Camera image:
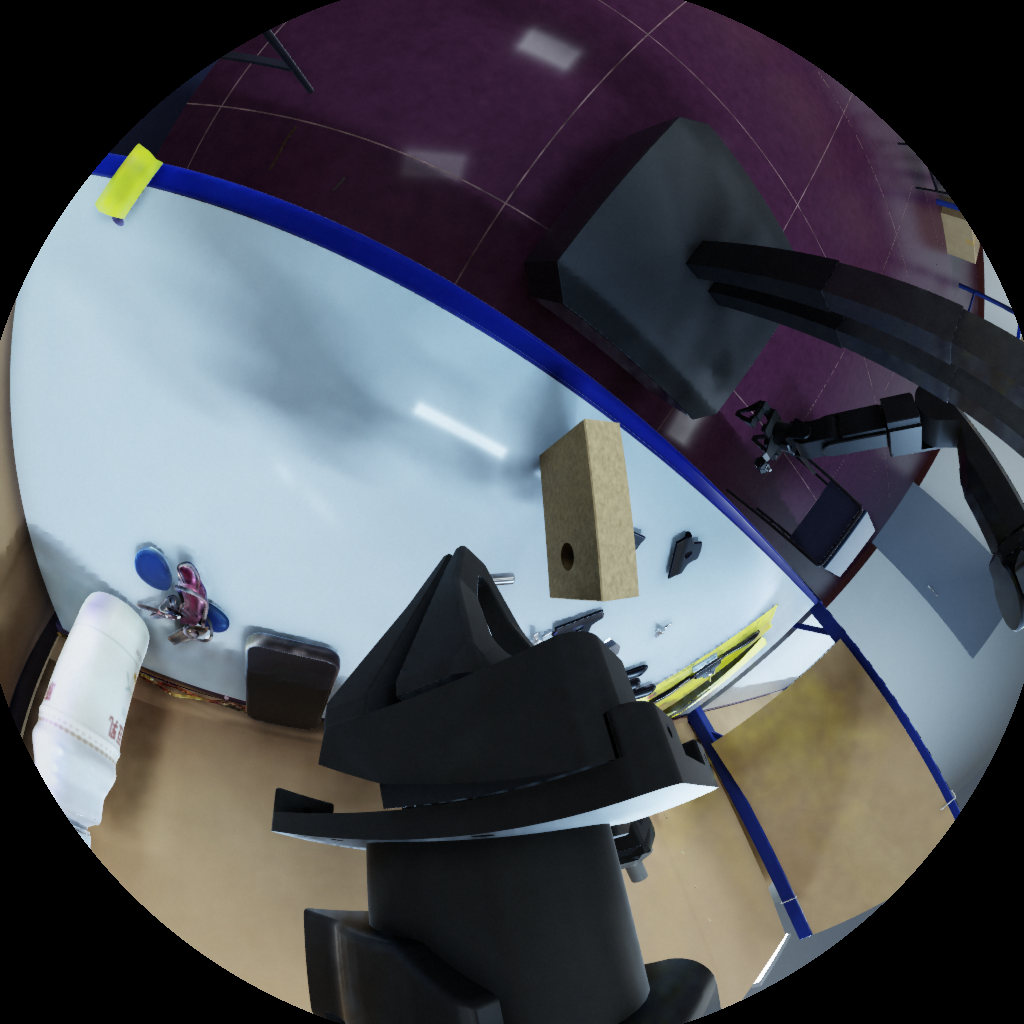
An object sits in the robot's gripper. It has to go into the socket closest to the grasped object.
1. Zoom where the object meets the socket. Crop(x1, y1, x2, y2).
crop(490, 520, 640, 670)
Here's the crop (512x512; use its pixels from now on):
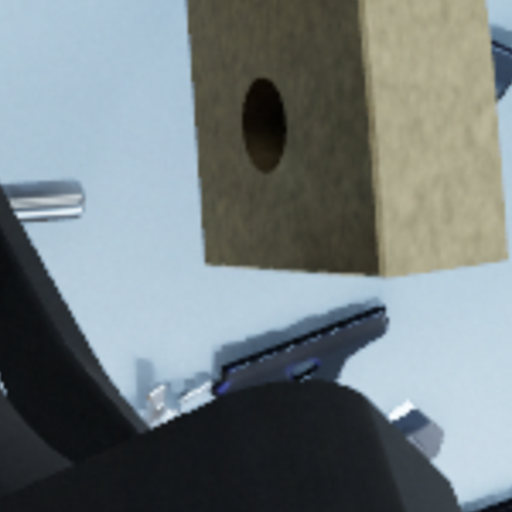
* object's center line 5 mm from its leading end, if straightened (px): (41, 201)
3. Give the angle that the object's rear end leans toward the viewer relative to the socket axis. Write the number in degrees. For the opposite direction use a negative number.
-3
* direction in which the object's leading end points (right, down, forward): [0.96, -0.02, 0.27]
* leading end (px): (81, 198)
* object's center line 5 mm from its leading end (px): (40, 201)
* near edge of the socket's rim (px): (286, 122)
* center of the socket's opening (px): (263, 125)
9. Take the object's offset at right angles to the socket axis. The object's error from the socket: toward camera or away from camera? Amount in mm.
Toward camera, 6.0 mm.
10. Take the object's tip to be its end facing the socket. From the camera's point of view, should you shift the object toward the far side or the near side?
The far side
